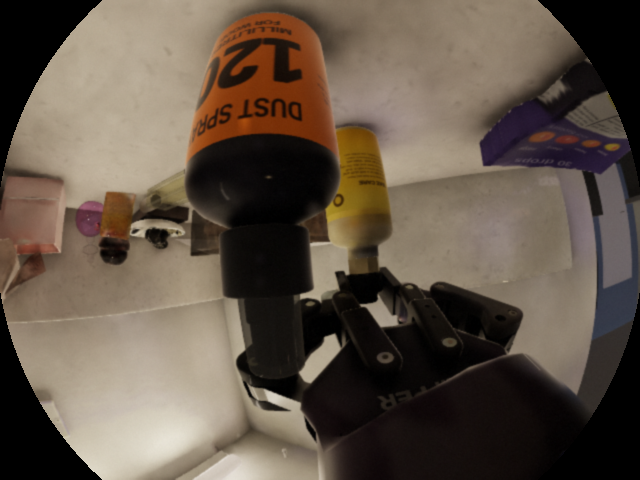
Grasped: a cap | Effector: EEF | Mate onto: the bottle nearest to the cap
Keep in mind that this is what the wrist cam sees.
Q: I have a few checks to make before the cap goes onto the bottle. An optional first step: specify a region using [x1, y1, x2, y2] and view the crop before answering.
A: [310, 240, 410, 340]
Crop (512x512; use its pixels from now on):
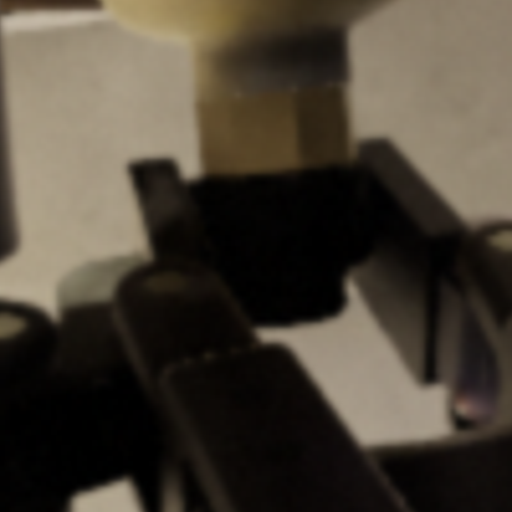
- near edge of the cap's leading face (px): [269, 178]
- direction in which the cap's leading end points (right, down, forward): [-0.09, -0.99, 0.11]
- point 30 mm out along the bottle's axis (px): [298, 377]
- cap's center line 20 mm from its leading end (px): [281, 312]
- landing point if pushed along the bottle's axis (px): [268, 166]
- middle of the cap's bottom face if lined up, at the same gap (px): [281, 172]
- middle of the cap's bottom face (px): [269, 172]
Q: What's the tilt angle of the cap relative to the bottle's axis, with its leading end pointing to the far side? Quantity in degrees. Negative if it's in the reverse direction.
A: 1
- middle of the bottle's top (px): [280, 166]
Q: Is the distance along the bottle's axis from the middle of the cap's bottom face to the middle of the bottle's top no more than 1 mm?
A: yes
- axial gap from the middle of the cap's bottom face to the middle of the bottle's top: 0.8 mm
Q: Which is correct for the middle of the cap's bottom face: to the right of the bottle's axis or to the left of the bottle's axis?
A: left
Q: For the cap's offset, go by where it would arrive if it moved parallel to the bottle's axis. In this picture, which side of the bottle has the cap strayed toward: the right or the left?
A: It has strayed toward the left.
